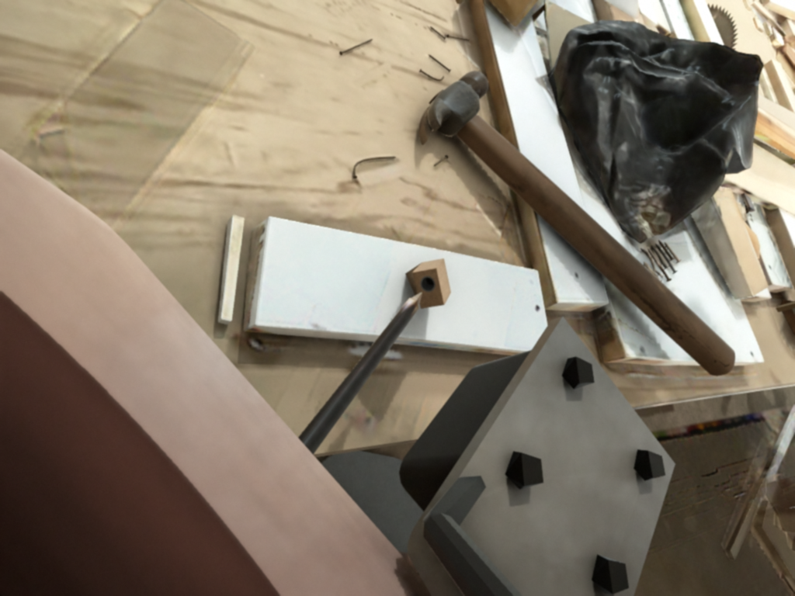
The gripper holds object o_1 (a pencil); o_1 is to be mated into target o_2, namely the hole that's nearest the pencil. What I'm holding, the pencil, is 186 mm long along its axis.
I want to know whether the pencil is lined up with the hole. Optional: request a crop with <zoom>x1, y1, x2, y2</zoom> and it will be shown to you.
<zoom>370, 260, 470, 360</zoom>
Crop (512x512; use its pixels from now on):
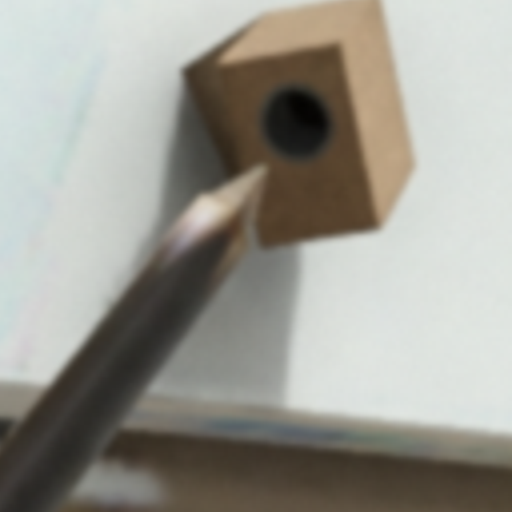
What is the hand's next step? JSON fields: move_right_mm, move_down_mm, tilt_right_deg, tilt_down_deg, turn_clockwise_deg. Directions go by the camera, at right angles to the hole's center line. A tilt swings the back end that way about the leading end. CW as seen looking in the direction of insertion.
{"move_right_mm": 1.6, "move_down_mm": -2.6, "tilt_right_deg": 8, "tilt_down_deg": -10, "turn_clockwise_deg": 0}
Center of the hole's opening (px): (295, 123)
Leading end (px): (264, 167)
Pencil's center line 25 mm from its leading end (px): (179, 278)
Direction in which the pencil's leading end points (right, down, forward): [0.36, -0.42, 0.83]
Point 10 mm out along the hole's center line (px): (278, 146)
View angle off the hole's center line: 17 degrees
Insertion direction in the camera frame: [0.23, -0.26, 0.94]
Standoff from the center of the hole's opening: 8.9 mm
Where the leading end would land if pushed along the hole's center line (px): (280, 146)
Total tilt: 13 degrees
